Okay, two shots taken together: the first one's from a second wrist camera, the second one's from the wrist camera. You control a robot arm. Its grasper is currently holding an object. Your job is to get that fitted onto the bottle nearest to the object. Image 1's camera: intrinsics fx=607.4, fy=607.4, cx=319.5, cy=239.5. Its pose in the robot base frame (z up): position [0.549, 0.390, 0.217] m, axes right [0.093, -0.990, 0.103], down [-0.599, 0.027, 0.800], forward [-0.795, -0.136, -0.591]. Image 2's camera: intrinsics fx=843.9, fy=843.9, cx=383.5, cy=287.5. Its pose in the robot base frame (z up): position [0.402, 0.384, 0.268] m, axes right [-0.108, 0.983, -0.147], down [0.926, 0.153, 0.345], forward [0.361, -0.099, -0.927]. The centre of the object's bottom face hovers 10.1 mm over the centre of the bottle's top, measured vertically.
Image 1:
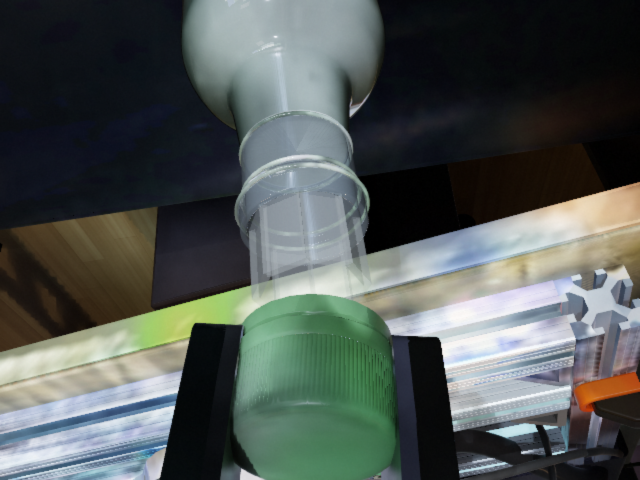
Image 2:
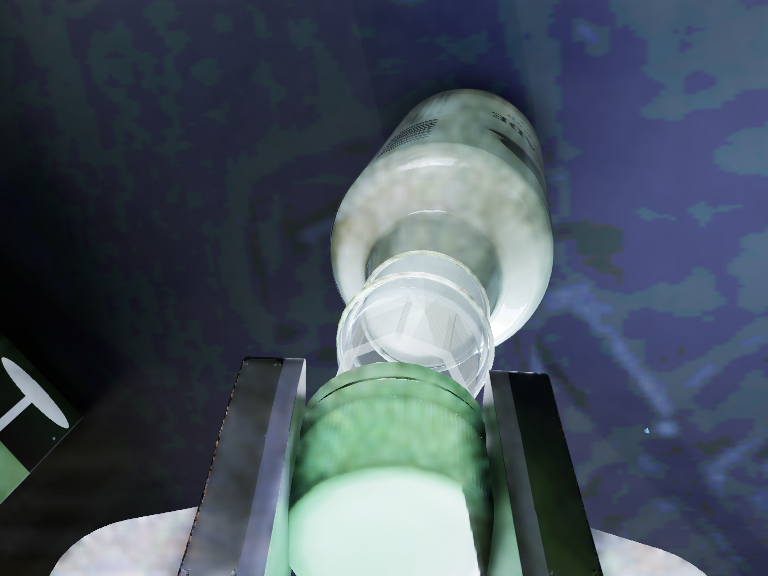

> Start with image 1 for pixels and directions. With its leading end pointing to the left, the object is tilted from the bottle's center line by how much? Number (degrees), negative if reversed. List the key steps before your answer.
Leading end at (314, 343)
10 mm back along its center line: (313, 397)
If it were straight, that would be at (321, 402)
The difference has a component of 7.3 px to the left
At about 6.62 px/mm, that's 7.3 / 6.62 = 1.1 mm
Its back end leans asin(1.1 / 10) = 6° that way, so its leading end points to the right
Final answer: -6
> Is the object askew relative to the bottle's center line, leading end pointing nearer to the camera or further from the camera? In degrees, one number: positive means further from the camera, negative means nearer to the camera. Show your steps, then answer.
If it were straight, the object would be seen about 63° from end-on
It's seen about 54° from end-on
Its back end leans 63 - 54 = 9° nearer to the camera, so its leading end points further from the camera
Final answer: +9
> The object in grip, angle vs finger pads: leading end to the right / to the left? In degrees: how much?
0°
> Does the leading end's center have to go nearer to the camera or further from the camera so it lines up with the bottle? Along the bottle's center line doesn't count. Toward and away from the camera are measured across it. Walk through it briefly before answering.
Image 1: leading end at (314, 343), bottle at (311, 291)
Image 2: leading end at (393, 439), bottle at (400, 399)
Let g be the gap along the axis, d the offset away from image 1's camera, and s the offset to the right in image 1
s ≈ -0.4 mm
In image 1 it looks 8.3 mm out along the axis: 0.85 g + 0.52 d = 8.3
In image 2 it looks 5.3 mm out along the axis: 0.48 g - 0.85 d + 0.23 s = 5.3
Solving: g = 10.1 mm, d = -0.6 mm
Final answer: Further
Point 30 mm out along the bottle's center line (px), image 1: (331, 469)
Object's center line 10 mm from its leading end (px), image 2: (391, 493)
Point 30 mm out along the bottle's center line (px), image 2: (364, 527)
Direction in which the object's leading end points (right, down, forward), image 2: [0.03, -0.49, 0.87]
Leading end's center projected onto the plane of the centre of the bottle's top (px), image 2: (403, 403)
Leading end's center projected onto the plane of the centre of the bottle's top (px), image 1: (309, 290)
